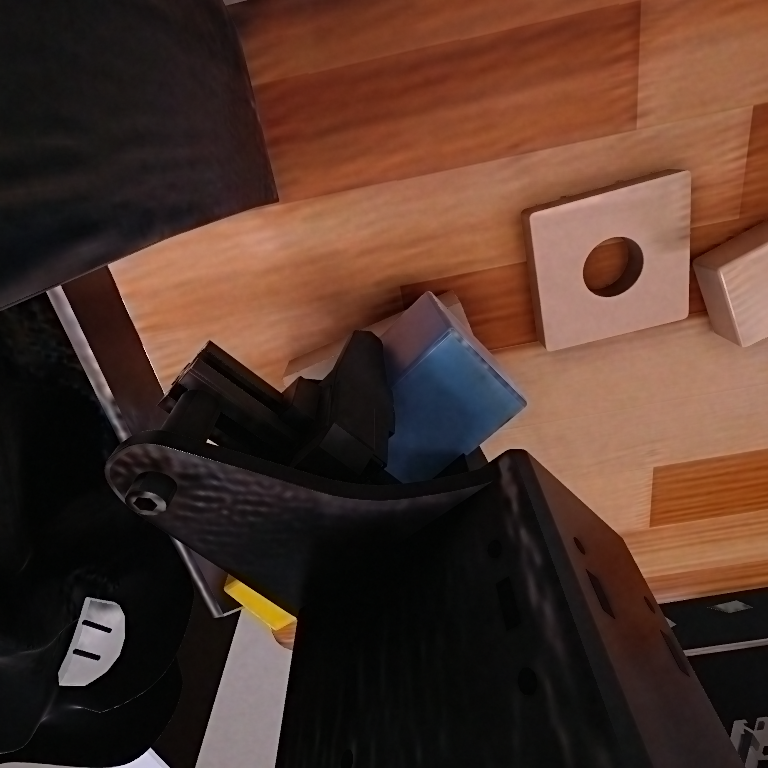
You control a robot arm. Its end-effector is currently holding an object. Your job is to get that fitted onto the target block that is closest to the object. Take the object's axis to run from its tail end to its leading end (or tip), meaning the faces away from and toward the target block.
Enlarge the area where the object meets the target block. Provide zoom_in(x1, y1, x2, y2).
zoom_in(190, 260, 550, 620)
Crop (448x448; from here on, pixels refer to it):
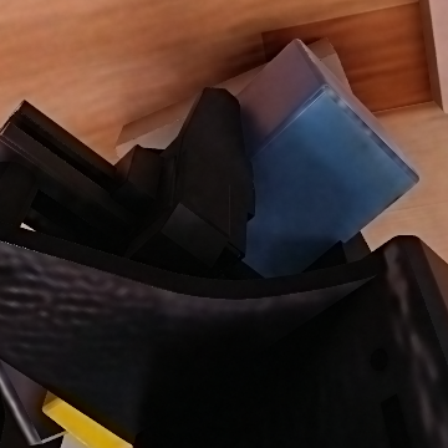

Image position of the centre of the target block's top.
(245, 150)

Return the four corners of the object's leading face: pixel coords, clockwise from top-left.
(113, 214), (295, 35), (379, 119), (201, 276)

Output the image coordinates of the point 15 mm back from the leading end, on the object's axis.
(250, 201)

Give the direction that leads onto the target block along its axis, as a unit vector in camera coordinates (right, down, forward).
[-0.02, -0.44, 0.90]

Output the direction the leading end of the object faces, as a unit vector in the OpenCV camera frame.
[-0.10, -0.45, 0.89]

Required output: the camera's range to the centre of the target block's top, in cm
14.9 cm

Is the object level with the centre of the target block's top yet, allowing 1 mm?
no

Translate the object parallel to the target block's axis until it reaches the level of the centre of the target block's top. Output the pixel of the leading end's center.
(243, 148)

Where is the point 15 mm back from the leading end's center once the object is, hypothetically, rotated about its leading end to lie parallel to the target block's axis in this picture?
(245, 199)

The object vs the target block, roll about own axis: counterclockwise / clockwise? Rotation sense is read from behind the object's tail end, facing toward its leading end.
counterclockwise

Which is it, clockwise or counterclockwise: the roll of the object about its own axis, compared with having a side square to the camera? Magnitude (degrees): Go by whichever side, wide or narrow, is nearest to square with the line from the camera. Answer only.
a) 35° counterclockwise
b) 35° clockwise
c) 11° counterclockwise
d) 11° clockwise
a

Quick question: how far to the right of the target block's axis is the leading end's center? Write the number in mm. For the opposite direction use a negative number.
-1

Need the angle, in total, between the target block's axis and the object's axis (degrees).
5
